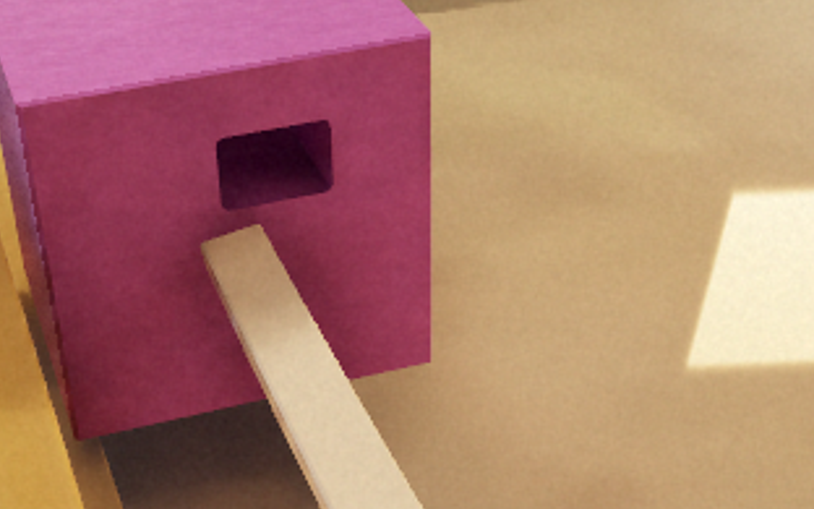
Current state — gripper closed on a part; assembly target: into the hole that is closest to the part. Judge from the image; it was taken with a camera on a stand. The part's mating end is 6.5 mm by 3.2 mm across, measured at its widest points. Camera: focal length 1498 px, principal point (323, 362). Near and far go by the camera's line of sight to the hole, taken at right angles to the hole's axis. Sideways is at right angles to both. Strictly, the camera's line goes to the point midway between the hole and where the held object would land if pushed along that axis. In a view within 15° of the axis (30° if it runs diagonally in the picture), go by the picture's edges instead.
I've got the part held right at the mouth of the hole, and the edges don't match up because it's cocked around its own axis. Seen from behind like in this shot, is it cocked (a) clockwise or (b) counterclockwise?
b
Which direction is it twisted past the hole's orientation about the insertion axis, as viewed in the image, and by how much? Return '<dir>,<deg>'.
counterclockwise,9
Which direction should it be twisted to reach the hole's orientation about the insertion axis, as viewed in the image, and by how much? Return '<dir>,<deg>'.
clockwise,9
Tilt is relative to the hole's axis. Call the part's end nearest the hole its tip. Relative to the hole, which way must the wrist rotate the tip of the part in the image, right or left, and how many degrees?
Right, 2 degrees
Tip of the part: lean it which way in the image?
Right
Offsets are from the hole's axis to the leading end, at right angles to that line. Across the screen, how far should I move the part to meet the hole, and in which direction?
7 mm to the right
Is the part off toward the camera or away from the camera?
away from the camera
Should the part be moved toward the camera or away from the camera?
toward the camera
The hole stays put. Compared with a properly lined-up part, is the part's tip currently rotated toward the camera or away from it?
The tip is rotated 2° away from the camera.
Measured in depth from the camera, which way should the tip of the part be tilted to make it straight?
Toward the camera
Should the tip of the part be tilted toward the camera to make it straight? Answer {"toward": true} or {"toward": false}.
{"toward": true}
